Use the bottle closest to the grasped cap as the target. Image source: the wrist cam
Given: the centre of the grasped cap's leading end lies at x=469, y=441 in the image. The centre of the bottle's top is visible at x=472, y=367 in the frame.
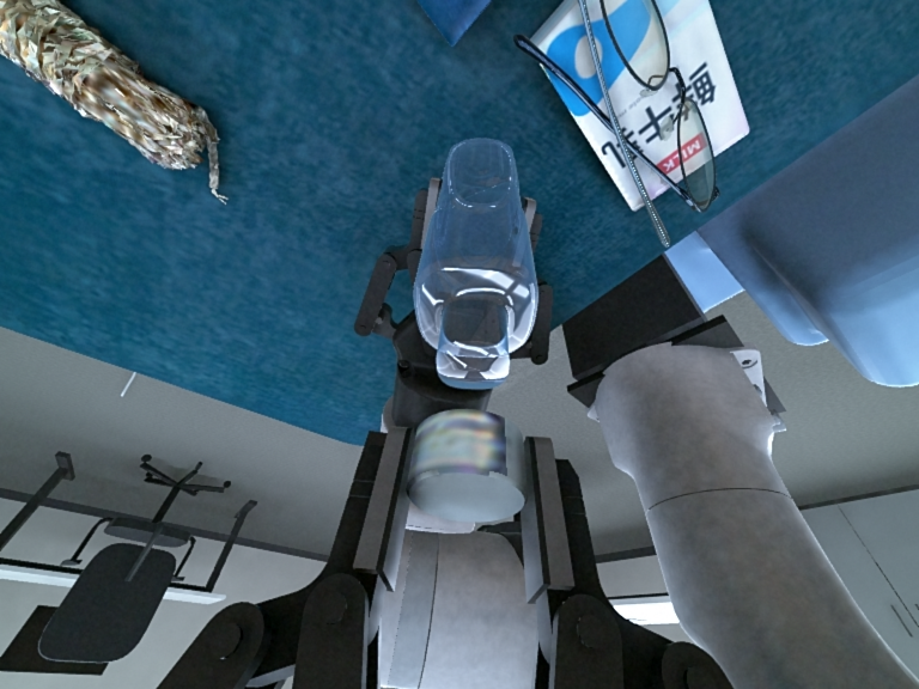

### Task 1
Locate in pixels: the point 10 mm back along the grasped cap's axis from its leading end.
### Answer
x=467, y=472
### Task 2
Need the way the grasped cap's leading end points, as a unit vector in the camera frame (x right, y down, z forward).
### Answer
[0.06, -0.69, 0.72]
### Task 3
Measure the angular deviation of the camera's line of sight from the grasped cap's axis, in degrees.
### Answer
60
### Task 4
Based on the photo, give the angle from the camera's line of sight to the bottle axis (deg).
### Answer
51
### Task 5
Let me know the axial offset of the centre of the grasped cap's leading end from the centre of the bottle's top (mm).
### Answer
24.3
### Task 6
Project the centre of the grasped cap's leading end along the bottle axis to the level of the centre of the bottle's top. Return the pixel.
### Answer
x=471, y=379
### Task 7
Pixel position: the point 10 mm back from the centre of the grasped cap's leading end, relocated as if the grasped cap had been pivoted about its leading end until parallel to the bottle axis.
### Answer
x=467, y=472
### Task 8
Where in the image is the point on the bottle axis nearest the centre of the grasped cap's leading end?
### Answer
x=469, y=430
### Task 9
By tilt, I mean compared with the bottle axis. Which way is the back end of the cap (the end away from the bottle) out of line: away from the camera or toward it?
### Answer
Toward it
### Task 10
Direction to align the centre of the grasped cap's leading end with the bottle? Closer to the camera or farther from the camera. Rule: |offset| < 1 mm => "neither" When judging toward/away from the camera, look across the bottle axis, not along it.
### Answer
Closer
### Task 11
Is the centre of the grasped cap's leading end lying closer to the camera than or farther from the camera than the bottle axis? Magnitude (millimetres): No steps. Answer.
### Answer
6.8 mm farther
